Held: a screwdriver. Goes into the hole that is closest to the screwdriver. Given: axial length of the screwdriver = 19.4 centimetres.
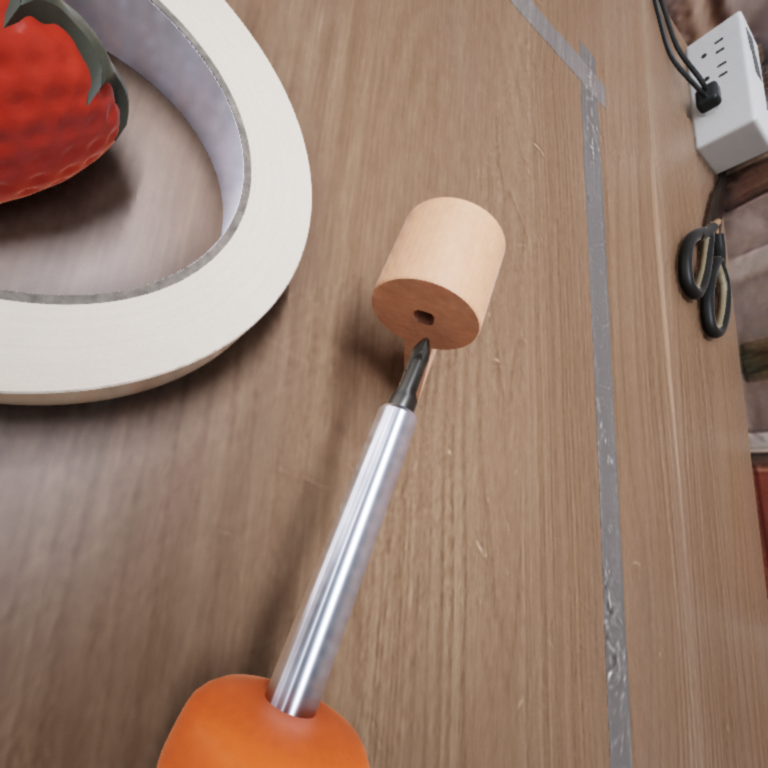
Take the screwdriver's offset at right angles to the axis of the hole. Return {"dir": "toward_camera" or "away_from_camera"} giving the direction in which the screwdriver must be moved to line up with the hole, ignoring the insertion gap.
{"dir": "away_from_camera"}

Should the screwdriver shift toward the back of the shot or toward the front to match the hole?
Toward the back

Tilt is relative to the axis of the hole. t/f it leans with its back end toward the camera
true

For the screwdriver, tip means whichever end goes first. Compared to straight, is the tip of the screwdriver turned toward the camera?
No
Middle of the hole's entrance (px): (423, 317)
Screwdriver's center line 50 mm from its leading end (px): (340, 566)
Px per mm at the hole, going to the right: 4.1
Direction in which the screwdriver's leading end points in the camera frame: [0.35, -0.84, 0.41]
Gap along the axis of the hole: 7 mm
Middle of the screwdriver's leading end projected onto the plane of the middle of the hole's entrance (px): (435, 314)
